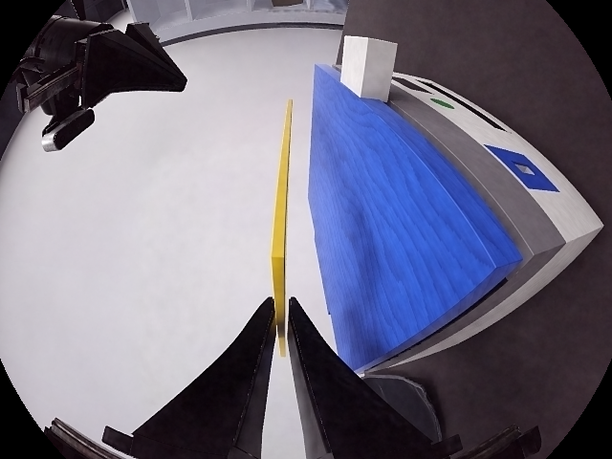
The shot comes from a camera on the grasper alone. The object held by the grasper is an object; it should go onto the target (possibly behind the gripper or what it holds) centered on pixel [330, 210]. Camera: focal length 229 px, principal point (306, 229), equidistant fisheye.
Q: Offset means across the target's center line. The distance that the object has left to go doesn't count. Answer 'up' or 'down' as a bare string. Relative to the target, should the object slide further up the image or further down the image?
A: up
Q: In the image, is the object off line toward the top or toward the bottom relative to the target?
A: Toward the bottom
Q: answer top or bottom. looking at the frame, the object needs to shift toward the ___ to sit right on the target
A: top
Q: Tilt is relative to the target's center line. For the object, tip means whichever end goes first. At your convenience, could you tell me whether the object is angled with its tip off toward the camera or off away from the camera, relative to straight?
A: Toward
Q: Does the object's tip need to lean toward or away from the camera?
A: It needs to lean away from the camera.
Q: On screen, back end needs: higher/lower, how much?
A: Lower, 5°
